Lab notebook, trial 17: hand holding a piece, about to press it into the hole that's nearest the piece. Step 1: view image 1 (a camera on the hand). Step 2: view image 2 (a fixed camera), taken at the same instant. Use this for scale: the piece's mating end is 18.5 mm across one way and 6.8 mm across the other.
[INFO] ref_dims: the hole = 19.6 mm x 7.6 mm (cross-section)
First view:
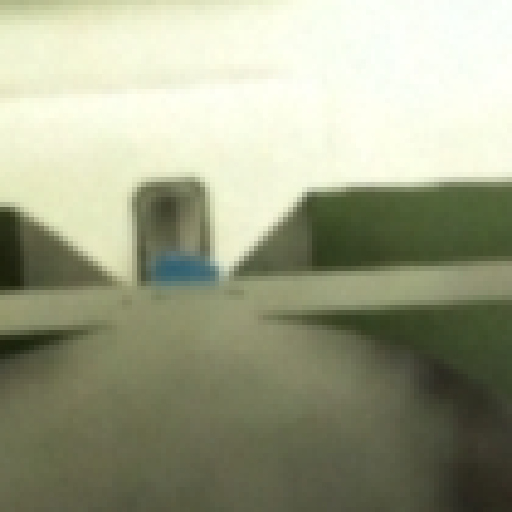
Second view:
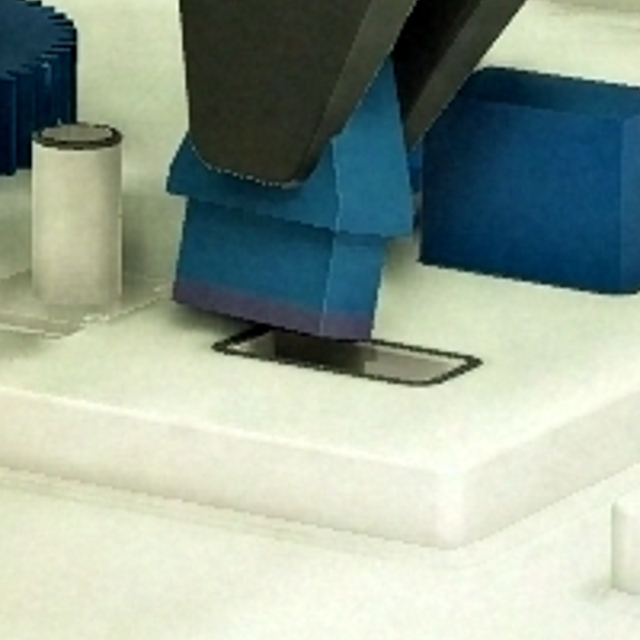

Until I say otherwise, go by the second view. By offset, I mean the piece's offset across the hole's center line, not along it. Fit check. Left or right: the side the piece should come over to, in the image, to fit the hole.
Right

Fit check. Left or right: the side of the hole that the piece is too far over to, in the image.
Left

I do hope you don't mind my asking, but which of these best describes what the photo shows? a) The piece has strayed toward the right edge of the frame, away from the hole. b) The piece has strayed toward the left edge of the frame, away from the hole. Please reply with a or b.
b

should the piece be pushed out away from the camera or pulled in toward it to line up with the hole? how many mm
pulled in toward the camera, 4.7 mm

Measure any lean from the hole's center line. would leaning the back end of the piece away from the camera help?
no

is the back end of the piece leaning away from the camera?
yes

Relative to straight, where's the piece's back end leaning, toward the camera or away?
It's leaning away from the camera.

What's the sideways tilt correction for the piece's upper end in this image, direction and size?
Left, 8.6°

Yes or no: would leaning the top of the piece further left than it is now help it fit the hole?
yes
